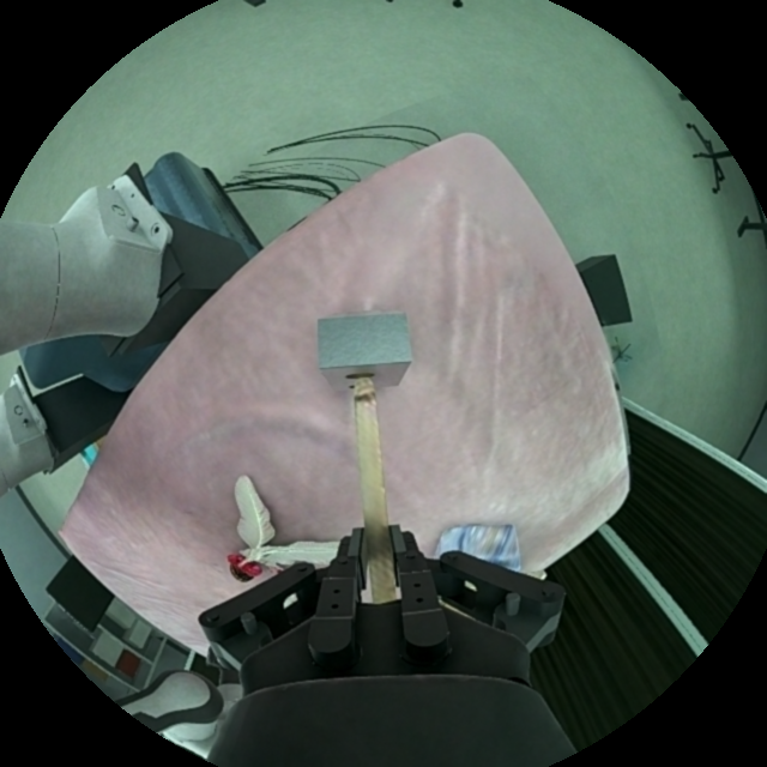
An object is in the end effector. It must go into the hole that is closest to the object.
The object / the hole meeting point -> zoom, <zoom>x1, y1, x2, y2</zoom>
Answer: <zoom>300, 350, 420, 470</zoom>
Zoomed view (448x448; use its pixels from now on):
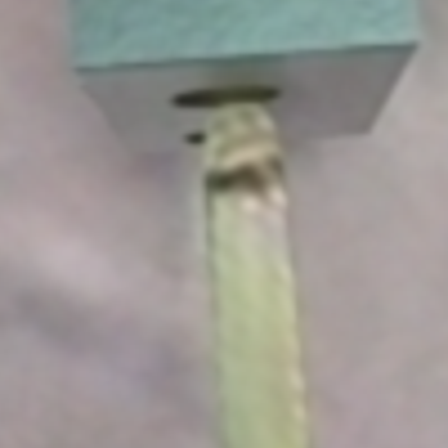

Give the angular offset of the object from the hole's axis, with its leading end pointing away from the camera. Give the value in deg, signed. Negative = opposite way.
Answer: 11

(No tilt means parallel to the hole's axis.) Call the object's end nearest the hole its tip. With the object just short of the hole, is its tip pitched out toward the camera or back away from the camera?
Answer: Back away from the camera

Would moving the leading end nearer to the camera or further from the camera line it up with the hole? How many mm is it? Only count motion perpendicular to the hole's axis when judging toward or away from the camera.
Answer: Hard to tell from this view: probably between 13.0 mm nearer and 3.0 mm further. A closer look or another angle would help.
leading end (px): (238, 109)
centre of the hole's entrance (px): (225, 97)
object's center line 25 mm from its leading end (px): (248, 239)
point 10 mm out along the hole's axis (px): (229, 150)
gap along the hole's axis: 2.6 mm
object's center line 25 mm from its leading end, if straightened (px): (249, 244)
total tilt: 11°
